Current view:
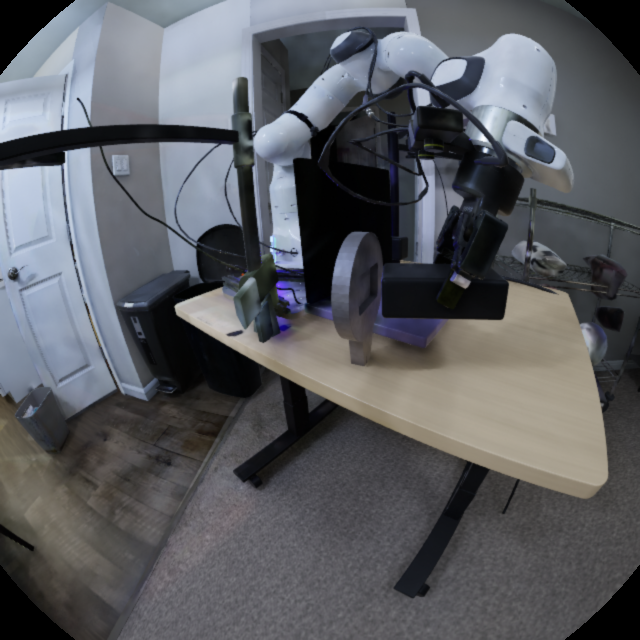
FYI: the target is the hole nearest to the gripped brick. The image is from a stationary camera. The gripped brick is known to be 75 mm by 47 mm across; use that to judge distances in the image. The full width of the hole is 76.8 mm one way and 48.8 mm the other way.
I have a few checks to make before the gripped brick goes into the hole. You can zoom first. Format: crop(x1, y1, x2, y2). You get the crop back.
crop(350, 160, 600, 410)
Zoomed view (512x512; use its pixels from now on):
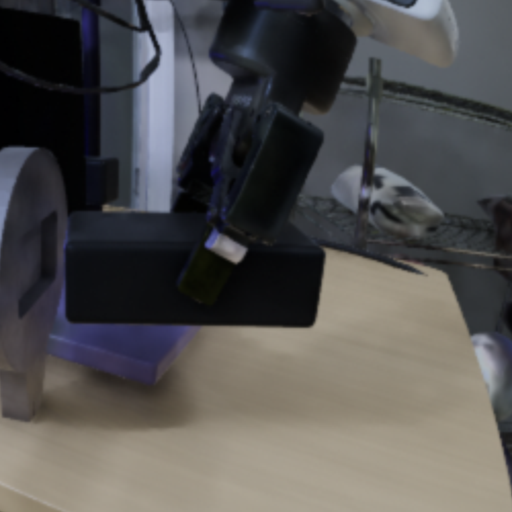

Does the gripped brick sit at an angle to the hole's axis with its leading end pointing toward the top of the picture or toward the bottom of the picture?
Down

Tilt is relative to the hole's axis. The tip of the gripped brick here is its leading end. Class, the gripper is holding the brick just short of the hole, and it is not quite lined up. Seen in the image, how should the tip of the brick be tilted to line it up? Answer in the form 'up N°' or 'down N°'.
up 6°

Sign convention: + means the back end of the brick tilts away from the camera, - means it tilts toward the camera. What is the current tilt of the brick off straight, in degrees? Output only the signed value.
+11

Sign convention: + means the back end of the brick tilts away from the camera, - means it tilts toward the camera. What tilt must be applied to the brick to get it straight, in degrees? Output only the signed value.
-11

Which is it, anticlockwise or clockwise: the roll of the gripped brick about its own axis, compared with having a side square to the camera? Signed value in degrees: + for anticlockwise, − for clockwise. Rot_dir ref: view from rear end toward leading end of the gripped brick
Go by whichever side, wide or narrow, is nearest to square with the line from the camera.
19

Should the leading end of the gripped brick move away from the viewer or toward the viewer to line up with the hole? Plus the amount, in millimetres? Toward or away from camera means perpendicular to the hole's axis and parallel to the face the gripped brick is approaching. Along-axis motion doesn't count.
Can't tell exactly from this view: somewhere between 3.0 mm toward and 16.0 mm away. A closer look or another angle would help.
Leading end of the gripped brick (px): (66, 263)
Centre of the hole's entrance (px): (39, 261)
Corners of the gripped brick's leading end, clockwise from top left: (68, 212), (69, 277), (64, 323), (63, 245)
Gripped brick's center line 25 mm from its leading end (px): (109, 263)
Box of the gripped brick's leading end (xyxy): [63, 212, 69, 323]
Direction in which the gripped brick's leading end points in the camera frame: [-0.96, -0.02, 0.26]
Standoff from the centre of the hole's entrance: 18.8 mm
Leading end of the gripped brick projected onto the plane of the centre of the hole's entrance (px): (36, 259)
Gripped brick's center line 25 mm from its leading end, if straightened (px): (108, 268)
